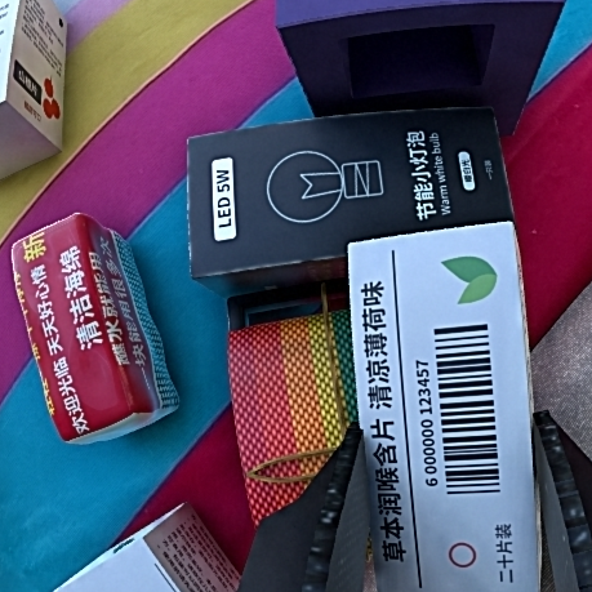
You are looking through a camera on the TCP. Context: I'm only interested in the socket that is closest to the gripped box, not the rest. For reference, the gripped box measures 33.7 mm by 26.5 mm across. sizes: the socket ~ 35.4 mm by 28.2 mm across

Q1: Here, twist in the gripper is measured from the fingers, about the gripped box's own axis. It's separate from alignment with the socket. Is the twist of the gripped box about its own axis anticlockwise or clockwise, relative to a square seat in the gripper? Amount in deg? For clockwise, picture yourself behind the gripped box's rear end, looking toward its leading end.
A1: Anticlockwise, 9 deg

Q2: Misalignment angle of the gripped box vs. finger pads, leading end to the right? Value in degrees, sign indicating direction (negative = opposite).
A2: 0

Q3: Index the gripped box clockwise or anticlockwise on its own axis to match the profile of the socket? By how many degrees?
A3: Clockwise, 14 deg

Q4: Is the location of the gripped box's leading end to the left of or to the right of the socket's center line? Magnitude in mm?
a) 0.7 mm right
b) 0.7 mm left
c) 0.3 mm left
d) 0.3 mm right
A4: b

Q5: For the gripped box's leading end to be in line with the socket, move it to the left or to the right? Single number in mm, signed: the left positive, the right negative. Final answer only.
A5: -0.7

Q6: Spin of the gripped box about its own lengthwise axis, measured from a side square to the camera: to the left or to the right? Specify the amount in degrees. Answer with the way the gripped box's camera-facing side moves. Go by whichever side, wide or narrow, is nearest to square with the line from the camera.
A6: Left, 11 deg

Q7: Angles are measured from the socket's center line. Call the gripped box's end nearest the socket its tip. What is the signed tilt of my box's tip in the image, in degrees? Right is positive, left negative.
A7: 3°

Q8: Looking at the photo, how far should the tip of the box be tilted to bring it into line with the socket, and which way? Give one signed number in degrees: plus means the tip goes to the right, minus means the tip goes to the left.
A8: -3°

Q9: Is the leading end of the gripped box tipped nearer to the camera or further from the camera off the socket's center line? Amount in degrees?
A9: Further, 1 deg
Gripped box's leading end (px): (440,244)
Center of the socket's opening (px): (417,62)
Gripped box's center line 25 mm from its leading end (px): (449,360)
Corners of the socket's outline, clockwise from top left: (336,39), (496,23), (482,85), (352,99)
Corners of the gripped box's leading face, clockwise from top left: (346,241), (512,219), (519,249), (385,265)
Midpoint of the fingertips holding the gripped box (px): (450,428)
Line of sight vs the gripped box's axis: 76 deg
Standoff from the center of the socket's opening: 46.8 mm
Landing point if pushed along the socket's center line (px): (414,64)
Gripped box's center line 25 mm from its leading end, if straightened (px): (456,359)
